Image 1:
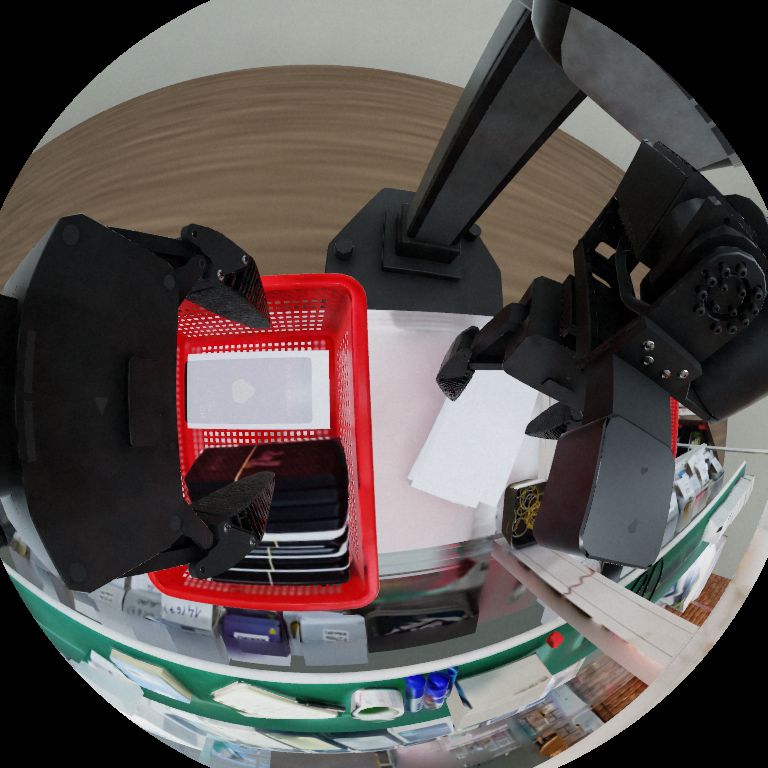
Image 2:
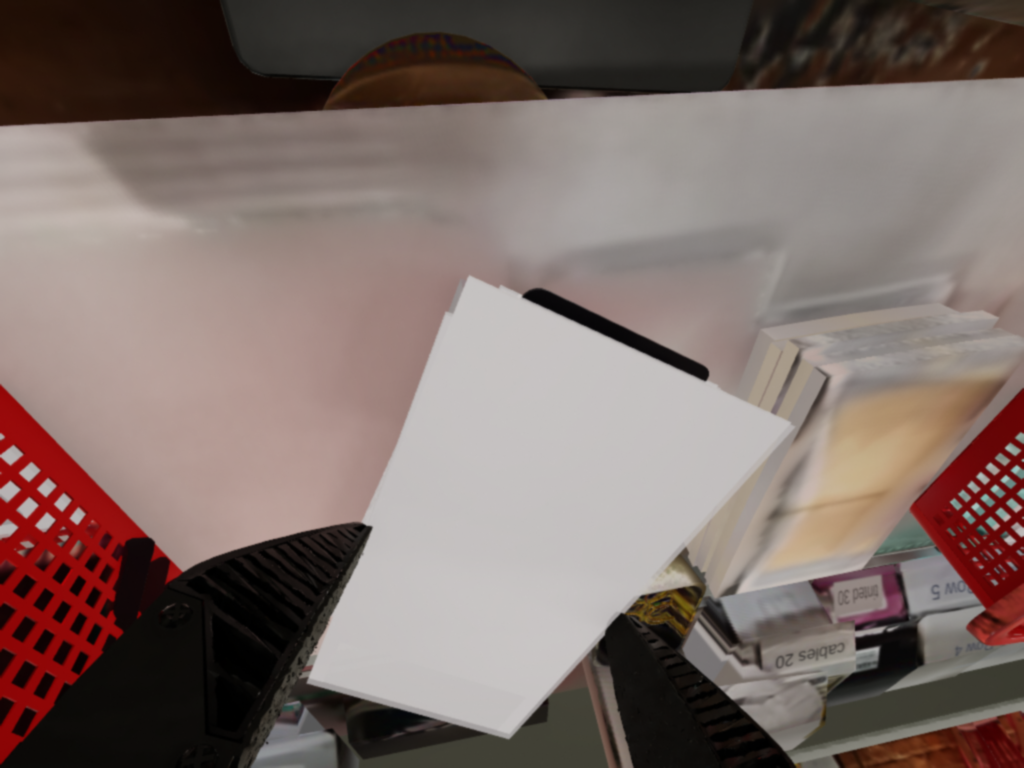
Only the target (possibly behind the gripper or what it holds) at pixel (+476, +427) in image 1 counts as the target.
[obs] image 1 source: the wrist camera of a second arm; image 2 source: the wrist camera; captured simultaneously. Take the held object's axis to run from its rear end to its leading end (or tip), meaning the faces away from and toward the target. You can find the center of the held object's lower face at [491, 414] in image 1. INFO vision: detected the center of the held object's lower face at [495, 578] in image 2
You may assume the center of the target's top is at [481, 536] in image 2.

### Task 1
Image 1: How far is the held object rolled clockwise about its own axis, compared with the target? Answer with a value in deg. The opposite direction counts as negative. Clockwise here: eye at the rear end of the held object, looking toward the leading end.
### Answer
1.0
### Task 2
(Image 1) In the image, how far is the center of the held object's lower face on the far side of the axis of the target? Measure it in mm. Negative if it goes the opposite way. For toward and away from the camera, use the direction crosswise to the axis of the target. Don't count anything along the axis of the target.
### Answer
0.5
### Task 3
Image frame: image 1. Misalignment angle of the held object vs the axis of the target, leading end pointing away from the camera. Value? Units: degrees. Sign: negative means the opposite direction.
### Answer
12.4
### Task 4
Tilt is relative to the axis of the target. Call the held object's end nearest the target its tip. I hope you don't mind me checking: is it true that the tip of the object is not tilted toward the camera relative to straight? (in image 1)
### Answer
Yes
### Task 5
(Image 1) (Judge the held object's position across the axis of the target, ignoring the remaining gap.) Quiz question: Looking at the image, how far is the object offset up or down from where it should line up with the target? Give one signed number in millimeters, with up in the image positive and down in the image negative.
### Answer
+15.8 mm
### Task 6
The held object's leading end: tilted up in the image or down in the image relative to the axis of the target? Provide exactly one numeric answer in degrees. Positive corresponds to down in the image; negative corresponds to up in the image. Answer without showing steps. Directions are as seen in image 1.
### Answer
7.5
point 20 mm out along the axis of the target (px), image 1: [485, 428]
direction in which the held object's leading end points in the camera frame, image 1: [0.02, 0.21, 0.98]
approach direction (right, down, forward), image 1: [-0.17, 0.05, 0.98]
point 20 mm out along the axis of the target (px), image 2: [486, 584]
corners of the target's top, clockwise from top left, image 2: [445, 313], [699, 393], [499, 642], [324, 638]
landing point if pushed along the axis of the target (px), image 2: [487, 510]
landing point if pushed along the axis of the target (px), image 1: [479, 413]
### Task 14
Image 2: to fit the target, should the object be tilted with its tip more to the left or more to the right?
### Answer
left
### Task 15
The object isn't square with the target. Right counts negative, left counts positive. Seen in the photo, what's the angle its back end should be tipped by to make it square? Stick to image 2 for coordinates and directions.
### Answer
-10.7°
